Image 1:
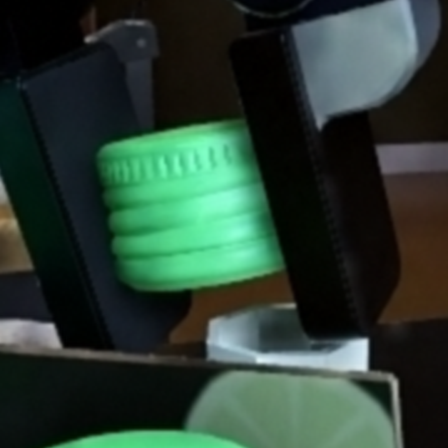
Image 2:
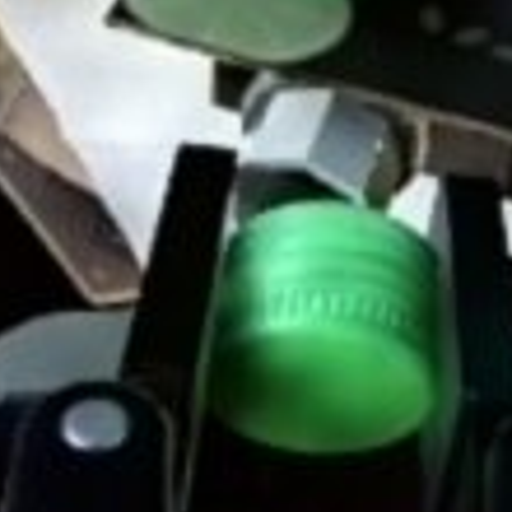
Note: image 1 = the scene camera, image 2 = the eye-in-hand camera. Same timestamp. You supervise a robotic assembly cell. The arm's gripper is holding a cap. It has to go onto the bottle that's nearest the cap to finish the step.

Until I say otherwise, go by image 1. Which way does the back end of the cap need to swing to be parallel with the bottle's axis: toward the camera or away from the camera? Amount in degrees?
Toward, 8°
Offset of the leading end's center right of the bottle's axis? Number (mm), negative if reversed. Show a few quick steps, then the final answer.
Leading end at (230, 267), bottle at (287, 329)
Gap along the axis ≈ 8.4 mm
Pushed straight on, it lands at (231, 331)
Its miss has a component of 55.7 px left
Scale that way ≈ 8.25 px/mm
Offset = 55.7 / 8.25 = 6.8 mm
=> -6.8
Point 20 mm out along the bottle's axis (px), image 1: (287, 174)
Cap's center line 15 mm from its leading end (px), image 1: (206, 146)
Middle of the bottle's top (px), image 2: (297, 219)
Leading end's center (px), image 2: (330, 267)
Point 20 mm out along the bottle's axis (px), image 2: (244, 344)
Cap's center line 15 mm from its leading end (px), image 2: (323, 380)
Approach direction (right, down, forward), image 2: [0.20, -0.62, 0.76]
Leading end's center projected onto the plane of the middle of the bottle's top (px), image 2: (348, 217)
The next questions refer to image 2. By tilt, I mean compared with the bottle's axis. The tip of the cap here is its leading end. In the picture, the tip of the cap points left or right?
left
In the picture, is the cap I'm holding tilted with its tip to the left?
Yes
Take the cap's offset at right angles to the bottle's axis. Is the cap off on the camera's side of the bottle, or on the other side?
the camera's side
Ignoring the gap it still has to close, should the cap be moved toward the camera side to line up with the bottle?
No
